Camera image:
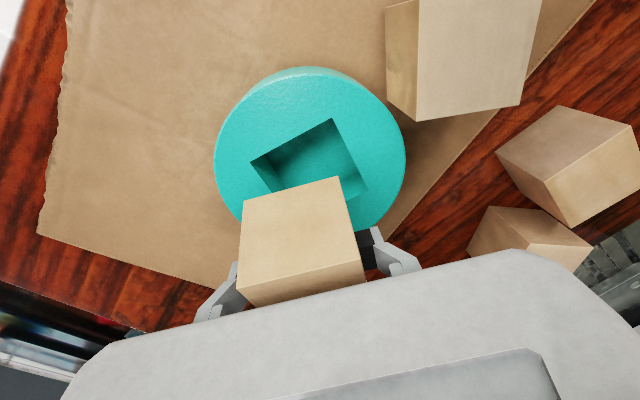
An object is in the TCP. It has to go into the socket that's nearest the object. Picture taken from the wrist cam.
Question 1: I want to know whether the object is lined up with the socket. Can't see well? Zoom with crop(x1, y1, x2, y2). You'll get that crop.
crop(180, 80, 450, 350)
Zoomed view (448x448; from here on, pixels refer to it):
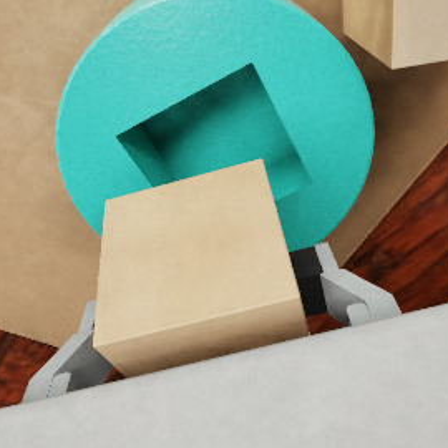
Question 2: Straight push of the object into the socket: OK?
No. Swing the object's rear end 4° left and 15° toward the camera, pivoting on its leading end. Roll it 13° counterclockwise, as seen from its rear end. Move the object 7 mm right and 21 mm toward the camera. Then slide it straight in.
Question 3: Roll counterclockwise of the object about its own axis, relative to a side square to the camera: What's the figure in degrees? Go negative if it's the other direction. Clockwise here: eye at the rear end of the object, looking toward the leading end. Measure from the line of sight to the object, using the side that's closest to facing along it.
11
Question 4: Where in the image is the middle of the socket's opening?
(218, 160)
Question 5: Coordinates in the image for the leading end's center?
(204, 227)
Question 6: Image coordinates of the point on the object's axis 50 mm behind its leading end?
(218, 339)
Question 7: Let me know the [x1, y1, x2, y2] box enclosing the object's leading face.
[104, 157, 285, 281]
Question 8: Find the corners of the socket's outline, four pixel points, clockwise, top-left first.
(115, 136), (252, 61), (313, 183), (191, 240)
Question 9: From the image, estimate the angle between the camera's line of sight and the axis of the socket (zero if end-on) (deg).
27°
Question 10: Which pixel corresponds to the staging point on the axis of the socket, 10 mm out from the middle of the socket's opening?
(219, 171)
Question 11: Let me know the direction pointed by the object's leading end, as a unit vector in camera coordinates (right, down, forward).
[-0.13, -0.71, 0.69]
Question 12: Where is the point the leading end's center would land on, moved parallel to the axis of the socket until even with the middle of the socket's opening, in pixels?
(203, 202)
